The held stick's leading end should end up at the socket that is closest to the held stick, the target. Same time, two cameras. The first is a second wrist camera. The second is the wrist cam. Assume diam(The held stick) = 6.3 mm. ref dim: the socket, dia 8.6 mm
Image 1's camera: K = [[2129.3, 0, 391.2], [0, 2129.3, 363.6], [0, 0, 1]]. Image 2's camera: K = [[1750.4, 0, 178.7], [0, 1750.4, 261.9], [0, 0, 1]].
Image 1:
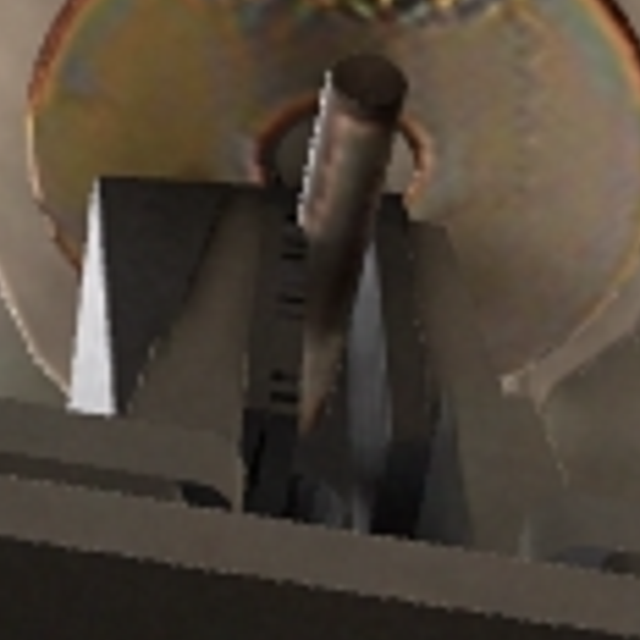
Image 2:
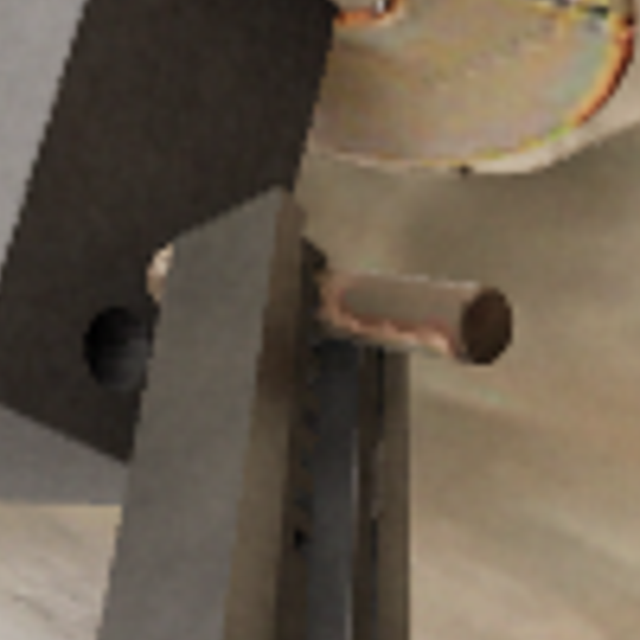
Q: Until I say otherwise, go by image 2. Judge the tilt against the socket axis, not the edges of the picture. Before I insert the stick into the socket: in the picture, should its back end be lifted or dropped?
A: Lifted
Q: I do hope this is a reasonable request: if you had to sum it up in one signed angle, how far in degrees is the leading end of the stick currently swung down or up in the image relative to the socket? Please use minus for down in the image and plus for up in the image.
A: +9°
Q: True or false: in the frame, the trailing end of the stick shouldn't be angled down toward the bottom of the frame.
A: True
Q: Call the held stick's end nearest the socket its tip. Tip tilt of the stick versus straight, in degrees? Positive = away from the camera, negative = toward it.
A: +7°
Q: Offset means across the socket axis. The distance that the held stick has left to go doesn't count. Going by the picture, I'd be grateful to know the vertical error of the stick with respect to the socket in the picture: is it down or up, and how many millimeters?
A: Up, 7 mm
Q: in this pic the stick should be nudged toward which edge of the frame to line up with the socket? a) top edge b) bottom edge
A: b
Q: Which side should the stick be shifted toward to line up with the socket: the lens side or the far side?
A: the lens side
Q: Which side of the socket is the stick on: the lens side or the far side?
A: the far side
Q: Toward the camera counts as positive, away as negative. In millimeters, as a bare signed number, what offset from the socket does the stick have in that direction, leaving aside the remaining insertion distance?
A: -3
